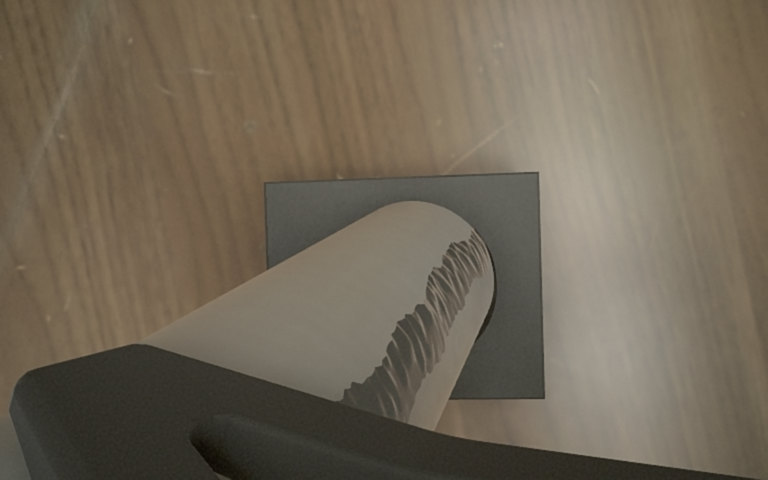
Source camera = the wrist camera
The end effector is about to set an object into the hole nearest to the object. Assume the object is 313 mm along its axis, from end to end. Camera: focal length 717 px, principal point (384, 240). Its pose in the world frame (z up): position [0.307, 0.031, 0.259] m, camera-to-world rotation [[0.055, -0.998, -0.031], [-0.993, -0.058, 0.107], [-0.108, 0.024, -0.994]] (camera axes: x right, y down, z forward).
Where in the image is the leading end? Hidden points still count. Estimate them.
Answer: (414, 279)
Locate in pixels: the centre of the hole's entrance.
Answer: (416, 287)
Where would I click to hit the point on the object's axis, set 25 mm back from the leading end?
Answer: (392, 303)
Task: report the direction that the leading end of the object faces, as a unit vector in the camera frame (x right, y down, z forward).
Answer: [0.27, -0.19, 0.95]
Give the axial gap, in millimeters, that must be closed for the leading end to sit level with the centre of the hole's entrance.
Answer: Can't tell exactly when looking along the axis: probably 3 to 25 mm. A side view would settle it.
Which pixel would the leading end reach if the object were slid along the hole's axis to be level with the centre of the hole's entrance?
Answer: (415, 277)
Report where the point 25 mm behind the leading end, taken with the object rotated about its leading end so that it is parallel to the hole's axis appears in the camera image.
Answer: (407, 287)
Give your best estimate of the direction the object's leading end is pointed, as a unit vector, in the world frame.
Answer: [0.18, -0.15, -0.97]
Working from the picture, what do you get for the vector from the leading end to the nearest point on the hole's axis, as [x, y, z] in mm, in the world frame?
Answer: [-3.1, -0.3, 0.0]
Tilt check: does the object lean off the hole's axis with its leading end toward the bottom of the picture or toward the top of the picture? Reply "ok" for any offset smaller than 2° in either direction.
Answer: up
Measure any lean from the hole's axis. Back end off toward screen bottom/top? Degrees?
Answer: Toward screen bottom, 10°
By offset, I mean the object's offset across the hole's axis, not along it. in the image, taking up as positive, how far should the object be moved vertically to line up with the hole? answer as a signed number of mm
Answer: -3.1 mm
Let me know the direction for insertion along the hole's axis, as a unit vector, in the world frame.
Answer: [0.00, 0.00, -1.00]
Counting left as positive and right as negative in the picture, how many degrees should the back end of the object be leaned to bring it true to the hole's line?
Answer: -9°
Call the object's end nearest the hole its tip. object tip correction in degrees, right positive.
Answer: -9
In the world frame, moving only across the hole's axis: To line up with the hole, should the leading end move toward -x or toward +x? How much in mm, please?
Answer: 3.1 mm -x
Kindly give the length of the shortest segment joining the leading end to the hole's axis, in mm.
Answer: 3.1
